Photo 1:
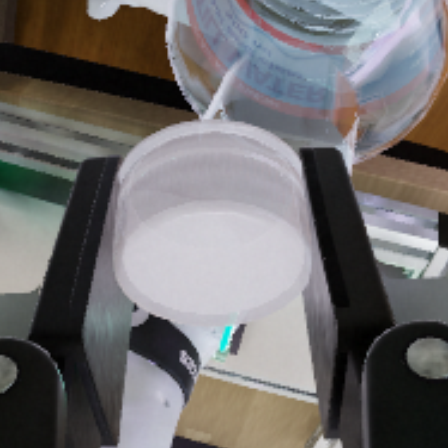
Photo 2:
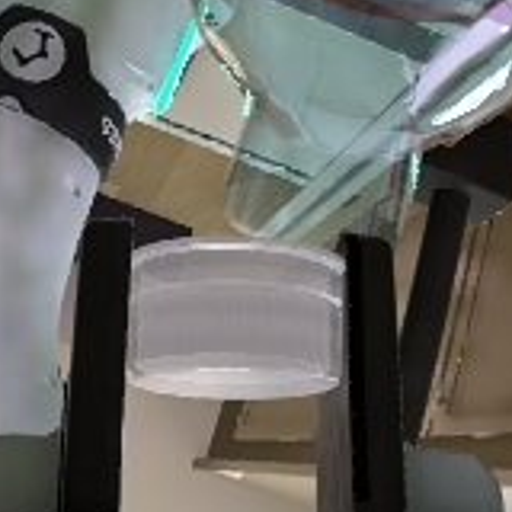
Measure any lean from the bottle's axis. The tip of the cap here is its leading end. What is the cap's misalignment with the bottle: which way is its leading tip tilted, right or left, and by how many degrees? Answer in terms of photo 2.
Left, 15 degrees
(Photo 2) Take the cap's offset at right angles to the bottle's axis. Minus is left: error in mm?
-7.6 mm
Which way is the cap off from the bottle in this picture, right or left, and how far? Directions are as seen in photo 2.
Left, 7.6 mm
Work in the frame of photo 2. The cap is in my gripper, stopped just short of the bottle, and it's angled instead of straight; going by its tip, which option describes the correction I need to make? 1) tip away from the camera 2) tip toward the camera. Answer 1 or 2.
1
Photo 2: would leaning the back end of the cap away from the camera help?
no
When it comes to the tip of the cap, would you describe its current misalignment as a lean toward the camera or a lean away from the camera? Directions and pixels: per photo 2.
Toward
